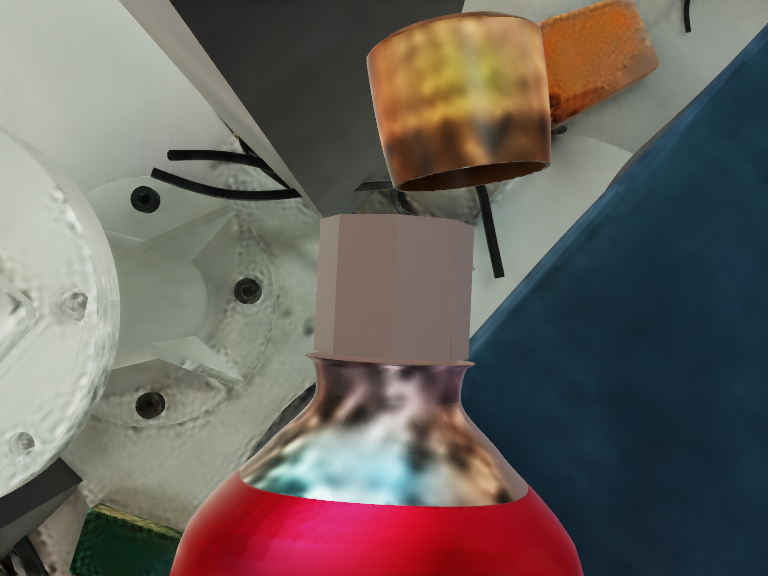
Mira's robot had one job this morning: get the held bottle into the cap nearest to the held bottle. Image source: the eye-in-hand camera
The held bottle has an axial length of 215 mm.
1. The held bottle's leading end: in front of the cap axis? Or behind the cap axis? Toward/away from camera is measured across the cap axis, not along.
in front

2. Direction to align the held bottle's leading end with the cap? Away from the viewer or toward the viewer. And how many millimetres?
away, 13 mm

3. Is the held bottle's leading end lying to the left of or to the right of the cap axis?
left

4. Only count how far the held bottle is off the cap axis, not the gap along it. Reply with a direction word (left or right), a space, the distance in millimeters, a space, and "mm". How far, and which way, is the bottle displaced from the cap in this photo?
left 13 mm

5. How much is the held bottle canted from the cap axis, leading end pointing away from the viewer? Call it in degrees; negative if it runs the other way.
+1

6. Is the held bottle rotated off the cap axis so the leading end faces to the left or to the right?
right

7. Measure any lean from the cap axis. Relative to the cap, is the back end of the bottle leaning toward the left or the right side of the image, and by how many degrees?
Toward the left side, 11 degrees

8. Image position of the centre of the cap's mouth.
(471, 177)

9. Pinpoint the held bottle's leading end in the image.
(397, 222)

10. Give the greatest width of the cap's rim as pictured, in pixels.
150 px

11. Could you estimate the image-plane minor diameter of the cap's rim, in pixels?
19 px

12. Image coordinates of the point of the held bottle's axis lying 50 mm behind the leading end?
(380, 531)

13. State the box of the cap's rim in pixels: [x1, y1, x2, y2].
[398, 161, 546, 191]

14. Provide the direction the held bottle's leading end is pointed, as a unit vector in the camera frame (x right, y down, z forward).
[0.05, -1.00, 0.02]

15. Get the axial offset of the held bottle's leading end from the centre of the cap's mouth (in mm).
7 mm

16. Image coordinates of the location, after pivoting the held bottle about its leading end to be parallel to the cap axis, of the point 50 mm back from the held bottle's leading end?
(440, 528)

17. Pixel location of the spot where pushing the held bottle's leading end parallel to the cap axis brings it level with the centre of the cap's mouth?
(391, 179)
